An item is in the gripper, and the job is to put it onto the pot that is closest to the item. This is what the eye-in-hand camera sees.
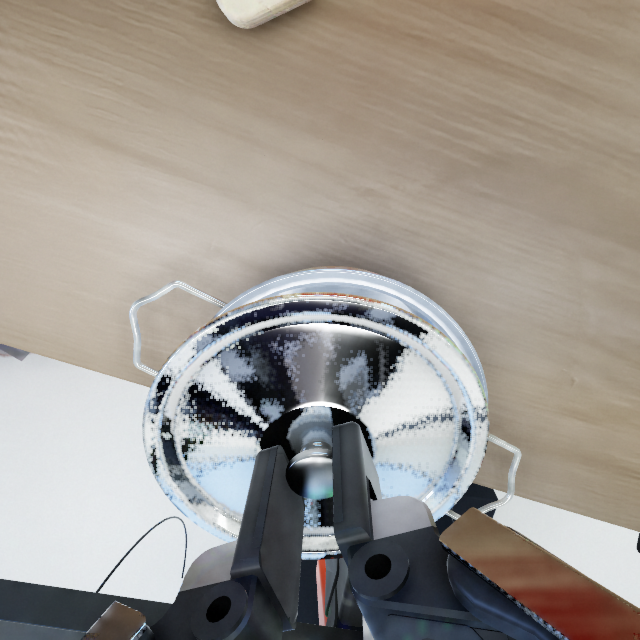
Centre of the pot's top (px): (331, 419)
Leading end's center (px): (317, 442)
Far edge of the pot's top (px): (324, 538)
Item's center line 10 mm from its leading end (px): (317, 468)
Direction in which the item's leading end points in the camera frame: [-0.02, -0.46, 0.89]
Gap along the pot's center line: 12.2 mm
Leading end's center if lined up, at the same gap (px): (330, 442)
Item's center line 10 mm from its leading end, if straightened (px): (315, 464)
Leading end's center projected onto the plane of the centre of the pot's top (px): (318, 419)
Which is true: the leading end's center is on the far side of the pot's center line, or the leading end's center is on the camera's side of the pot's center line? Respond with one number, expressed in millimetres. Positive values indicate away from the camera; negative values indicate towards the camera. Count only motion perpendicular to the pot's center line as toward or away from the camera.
0.3
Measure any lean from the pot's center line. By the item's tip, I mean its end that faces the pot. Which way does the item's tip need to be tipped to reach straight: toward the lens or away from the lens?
Away from the lens, by 7.3°.
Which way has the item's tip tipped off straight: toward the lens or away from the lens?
Toward the lens, by 7.3°.
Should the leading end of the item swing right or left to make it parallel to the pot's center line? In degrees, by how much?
3.9° right
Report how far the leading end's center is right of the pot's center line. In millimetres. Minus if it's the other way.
-4.1
